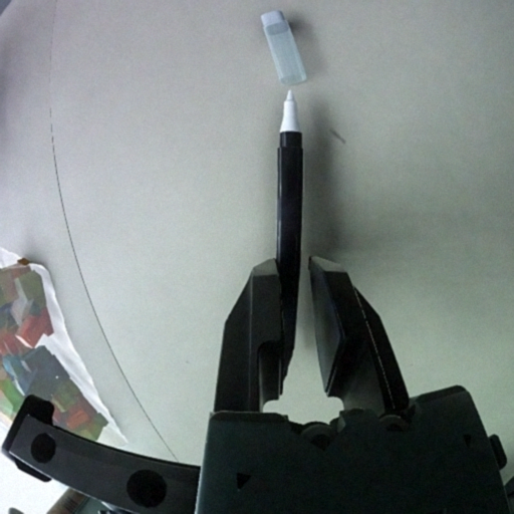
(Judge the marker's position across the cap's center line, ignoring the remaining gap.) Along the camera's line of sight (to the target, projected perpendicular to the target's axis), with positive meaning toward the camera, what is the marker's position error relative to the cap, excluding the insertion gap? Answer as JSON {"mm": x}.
{"mm": 4.5}
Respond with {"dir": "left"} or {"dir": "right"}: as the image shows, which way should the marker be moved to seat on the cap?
{"dir": "right"}
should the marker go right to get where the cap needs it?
yes
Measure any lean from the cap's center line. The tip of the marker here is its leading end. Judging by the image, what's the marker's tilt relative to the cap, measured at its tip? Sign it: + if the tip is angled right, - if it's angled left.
14°
